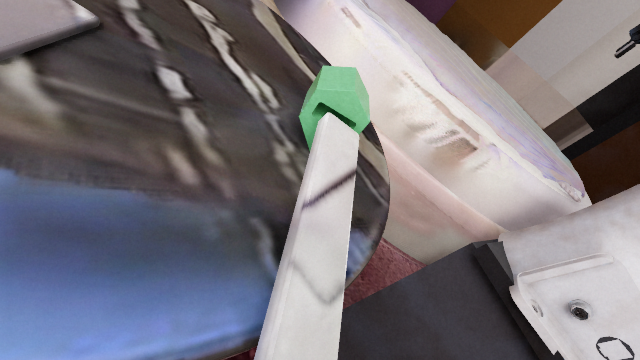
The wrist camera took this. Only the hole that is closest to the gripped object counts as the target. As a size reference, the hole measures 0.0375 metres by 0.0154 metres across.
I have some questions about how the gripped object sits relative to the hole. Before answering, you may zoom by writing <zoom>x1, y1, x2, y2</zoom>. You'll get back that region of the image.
<zoom>200, 20, 430, 250</zoom>
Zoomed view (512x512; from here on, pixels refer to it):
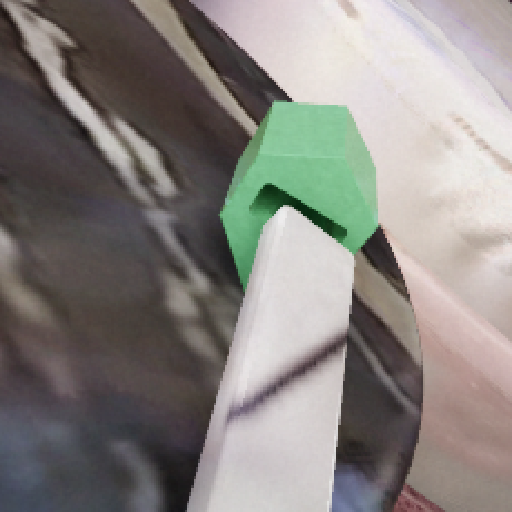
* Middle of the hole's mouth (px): (298, 221)
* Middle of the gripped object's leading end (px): (310, 238)
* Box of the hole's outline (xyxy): [249, 182, 347, 256]
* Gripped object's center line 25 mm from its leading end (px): (302, 280)
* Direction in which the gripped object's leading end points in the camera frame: [0.16, -0.73, 0.67]
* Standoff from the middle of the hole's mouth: 4 mm
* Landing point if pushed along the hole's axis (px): (311, 232)
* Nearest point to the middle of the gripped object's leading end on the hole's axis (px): (297, 227)

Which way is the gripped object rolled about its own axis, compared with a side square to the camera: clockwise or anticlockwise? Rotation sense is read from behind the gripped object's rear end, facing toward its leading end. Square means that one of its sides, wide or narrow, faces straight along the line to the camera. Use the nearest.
Clockwise

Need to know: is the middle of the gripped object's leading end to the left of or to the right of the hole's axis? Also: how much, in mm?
5 mm right

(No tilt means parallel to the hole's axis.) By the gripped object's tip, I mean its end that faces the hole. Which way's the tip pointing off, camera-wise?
Toward the camera.

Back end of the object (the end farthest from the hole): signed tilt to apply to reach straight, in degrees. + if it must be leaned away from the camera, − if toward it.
-6°

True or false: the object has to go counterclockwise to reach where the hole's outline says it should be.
True.

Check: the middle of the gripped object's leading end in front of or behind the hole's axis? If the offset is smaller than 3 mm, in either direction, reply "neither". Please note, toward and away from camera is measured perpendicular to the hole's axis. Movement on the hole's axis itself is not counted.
Behind

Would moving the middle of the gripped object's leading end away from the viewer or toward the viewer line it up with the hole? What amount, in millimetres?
4 mm toward

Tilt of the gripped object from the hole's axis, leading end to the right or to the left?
Right

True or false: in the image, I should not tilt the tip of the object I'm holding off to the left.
False
